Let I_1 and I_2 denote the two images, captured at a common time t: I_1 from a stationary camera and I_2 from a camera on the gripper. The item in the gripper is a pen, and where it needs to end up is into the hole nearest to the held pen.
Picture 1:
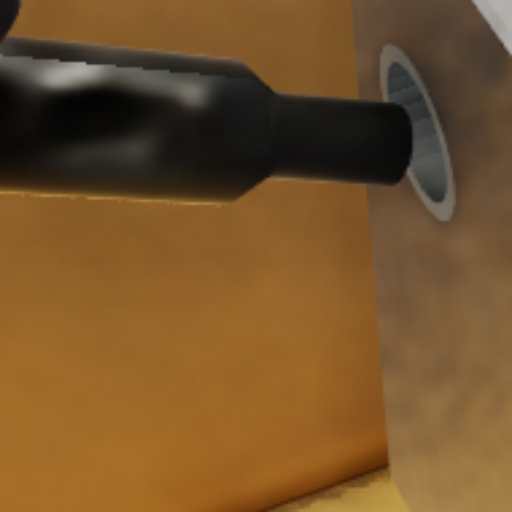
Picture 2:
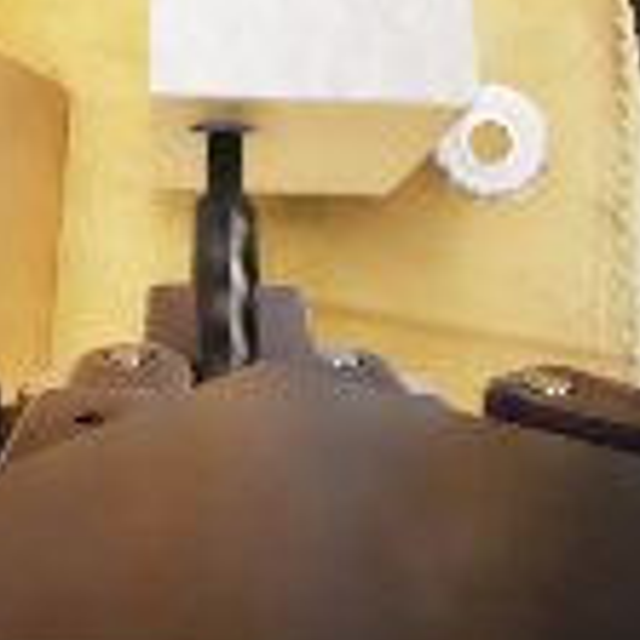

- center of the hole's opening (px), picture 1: (416, 133)
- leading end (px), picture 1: (390, 144)
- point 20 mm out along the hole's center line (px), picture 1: (149, 222)
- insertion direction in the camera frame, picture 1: [0.90, -0.31, 0.30]
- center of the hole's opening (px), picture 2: (224, 128)
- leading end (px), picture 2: (224, 141)
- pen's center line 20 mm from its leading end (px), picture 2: (225, 254)
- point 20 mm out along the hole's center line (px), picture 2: (225, 263)
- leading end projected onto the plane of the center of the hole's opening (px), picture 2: (224, 129)
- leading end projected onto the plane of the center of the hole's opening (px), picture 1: (416, 136)
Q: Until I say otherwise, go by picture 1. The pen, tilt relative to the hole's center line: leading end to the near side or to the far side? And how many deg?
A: 19° to the far side
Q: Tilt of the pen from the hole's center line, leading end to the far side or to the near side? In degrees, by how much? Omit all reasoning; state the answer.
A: 19° to the far side
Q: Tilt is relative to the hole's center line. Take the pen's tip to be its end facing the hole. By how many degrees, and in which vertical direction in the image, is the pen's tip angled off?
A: 20° down
